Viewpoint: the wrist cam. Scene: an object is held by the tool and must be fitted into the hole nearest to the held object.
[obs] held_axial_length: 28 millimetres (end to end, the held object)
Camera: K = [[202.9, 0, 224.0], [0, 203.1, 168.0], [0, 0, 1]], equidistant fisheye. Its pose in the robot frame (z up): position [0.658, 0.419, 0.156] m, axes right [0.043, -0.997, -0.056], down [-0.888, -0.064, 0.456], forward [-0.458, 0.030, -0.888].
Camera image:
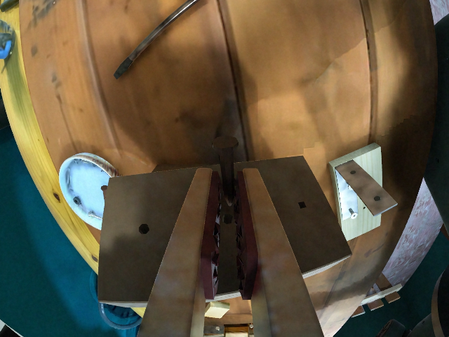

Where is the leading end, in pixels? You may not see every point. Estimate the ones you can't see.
(229, 205)

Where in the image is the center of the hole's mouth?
(227, 218)

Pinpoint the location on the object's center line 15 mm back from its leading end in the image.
(227, 174)

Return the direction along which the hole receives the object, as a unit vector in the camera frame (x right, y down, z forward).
[-0.05, 0.65, 0.76]

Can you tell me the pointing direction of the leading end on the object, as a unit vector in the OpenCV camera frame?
[0.07, 0.81, 0.58]

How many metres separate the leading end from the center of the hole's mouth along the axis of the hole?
0.012 m

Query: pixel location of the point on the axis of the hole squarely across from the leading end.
(229, 205)

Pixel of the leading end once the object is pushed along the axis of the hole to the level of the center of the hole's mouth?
(227, 218)

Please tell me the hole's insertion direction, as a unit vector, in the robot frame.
[-0.93, 0.03, -0.37]

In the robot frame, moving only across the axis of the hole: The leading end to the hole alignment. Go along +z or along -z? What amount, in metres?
0.000 m

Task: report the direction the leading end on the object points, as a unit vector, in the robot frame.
[-0.98, -0.11, -0.15]

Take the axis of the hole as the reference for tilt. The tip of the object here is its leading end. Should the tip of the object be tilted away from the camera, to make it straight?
Yes

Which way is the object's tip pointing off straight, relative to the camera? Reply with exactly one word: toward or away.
toward

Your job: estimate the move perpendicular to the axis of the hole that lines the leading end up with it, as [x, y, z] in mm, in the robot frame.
[0.0, 0.0, 0.0]

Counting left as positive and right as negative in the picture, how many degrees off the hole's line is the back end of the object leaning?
9°

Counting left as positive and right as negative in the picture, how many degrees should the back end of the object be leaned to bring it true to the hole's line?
-9°
